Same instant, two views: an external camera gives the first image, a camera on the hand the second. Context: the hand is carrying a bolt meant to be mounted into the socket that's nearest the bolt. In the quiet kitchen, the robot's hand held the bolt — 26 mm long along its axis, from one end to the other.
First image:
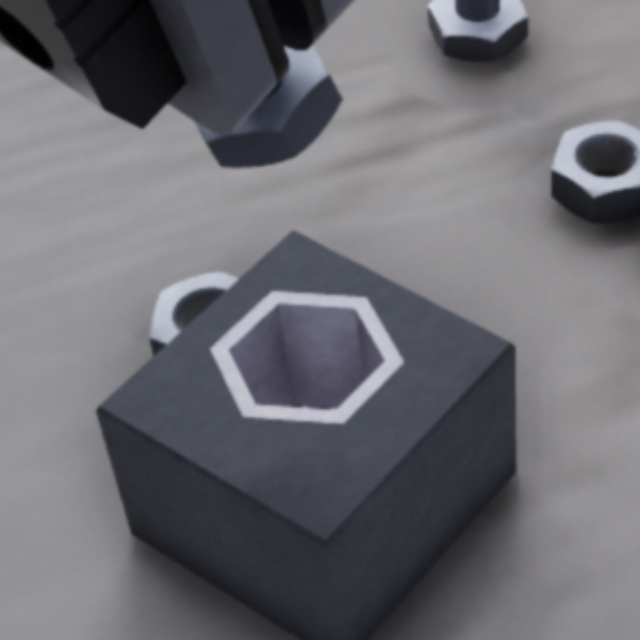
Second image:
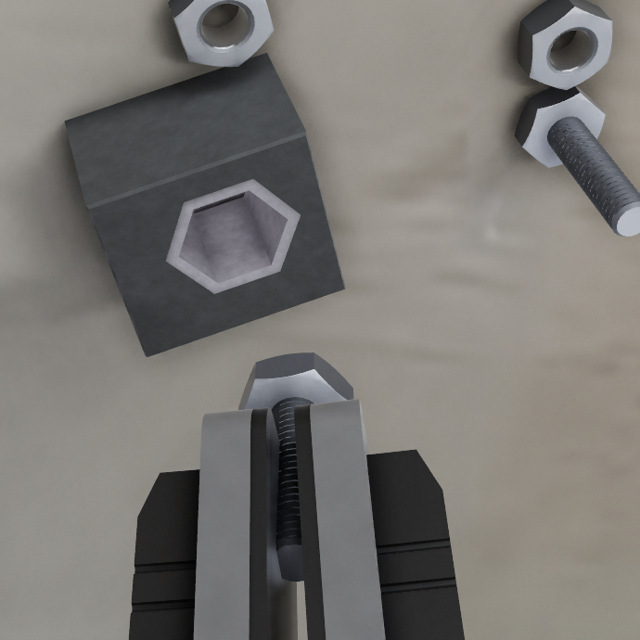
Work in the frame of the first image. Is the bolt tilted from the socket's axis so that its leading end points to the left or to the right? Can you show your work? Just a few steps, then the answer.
Leading end at (271, 114)
10 mm back along its center line: (223, 30)
If it were straight, that would be at (257, 19)
The difference has a component of 35.6 px to the left
At about 12.55 px/mm, that's 35.6 / 12.55 = 2.8 mm
Its tail end leans asin(2.8 / 10) = 16° that way, so its leading end points to the right
Final answer: right
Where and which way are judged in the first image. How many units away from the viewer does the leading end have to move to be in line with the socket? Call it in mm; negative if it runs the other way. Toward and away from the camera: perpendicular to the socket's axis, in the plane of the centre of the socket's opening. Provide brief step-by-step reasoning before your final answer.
The first image: leading end at (271, 114), socket at (306, 355)
The second image: leading end at (295, 394), socket at (233, 237)
Let g be the gap along the axis, d the offset away from the first image's camera, and s the offset to the right in the first image
s ≈ 0.0 mm
In the first image it looks 20.6 mm out along the axis: 0.67 g + 0.74 d = 20.6
In the second image it looks 19.3 mm out along the axis: 0.65 g - 0.52 d + 0.56 s = 19.3
Solving: g = 30.1 mm, d = 0.6 mm
Final answer: -0.6
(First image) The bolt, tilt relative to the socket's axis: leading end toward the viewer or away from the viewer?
away
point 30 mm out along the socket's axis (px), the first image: (272, 119)
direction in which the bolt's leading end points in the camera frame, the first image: [0.28, 0.54, 0.80]
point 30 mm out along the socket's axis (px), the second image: (293, 395)
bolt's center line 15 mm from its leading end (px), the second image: (295, 483)
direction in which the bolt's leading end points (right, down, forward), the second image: [0.04, -0.50, 0.86]
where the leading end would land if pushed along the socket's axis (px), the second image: (234, 235)
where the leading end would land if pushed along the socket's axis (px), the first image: (305, 352)
